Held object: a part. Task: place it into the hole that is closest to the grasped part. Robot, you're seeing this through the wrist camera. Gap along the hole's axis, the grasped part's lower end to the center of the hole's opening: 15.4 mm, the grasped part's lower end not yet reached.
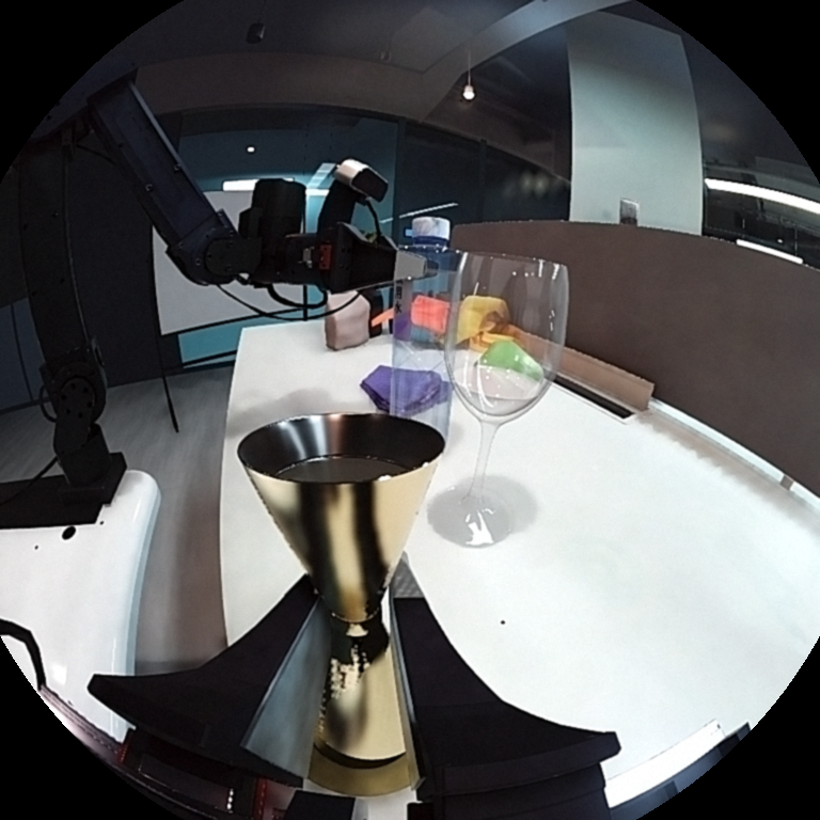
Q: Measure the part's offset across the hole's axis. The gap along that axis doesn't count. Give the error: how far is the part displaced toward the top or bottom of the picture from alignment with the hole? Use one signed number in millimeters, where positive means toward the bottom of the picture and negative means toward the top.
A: -4 mm

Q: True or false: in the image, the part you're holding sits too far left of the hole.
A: False

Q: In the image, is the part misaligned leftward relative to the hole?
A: No

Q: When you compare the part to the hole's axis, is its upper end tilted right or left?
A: left

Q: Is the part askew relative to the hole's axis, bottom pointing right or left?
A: right

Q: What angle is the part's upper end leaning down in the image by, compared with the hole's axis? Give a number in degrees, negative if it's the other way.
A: -12

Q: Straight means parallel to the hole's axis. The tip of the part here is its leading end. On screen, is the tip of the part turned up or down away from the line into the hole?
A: down

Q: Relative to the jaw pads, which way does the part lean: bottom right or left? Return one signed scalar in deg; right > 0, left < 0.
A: 0

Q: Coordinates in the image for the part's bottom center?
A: (370, 707)

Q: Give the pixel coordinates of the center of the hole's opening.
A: (360, 719)

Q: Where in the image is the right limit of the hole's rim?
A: (418, 721)

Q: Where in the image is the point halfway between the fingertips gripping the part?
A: (361, 566)

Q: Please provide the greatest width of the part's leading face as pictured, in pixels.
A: 123 px

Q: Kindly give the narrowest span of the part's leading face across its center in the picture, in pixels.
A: 97 px

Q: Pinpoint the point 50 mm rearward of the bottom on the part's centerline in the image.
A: (361, 649)

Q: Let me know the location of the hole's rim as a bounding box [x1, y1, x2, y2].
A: [303, 671, 418, 769]

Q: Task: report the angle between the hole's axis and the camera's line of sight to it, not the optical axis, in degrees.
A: 10°

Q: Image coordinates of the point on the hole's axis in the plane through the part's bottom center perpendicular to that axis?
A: (357, 713)

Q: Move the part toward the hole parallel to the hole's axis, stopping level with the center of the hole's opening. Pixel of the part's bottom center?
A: (372, 713)

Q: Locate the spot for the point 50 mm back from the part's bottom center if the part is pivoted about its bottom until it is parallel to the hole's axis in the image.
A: (363, 678)
